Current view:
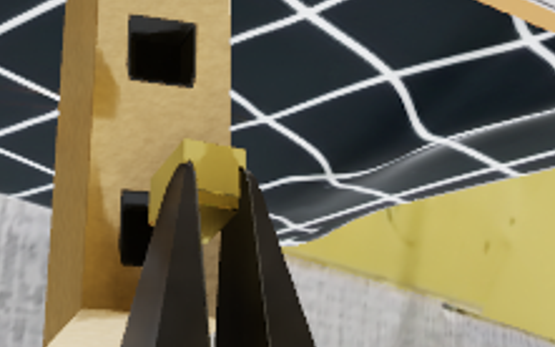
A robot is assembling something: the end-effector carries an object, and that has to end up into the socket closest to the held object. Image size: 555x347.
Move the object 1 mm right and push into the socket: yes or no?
No. That move goes the wrong way. Tilt the object's back end 5.6° left and 6.6° down in the image, pivoting on its leading end. Move the object 1 mm left. Then guide it straight in.
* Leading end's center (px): (178, 212)
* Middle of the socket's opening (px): (157, 229)
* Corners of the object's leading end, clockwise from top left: (150, 178), (207, 188), (207, 246), (148, 237)
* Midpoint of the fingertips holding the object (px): (209, 152)
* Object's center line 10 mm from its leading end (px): (209, 179)
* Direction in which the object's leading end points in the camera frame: [-0.40, 0.47, 0.79]
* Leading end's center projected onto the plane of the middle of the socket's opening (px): (161, 231)
